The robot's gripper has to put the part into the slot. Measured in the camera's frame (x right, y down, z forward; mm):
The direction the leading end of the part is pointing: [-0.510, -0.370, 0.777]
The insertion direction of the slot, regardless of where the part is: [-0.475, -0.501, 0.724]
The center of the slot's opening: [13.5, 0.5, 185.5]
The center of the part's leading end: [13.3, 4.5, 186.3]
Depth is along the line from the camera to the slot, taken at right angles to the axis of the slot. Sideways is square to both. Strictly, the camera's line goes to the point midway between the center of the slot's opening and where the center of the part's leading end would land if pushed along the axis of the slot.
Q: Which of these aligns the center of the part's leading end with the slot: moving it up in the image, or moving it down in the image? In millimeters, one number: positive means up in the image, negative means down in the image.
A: 3.0

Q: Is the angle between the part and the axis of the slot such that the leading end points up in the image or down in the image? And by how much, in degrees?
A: Down, 7 deg

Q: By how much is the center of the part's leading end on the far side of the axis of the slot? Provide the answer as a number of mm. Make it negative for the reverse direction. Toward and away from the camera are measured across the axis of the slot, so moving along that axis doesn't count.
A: 2.3
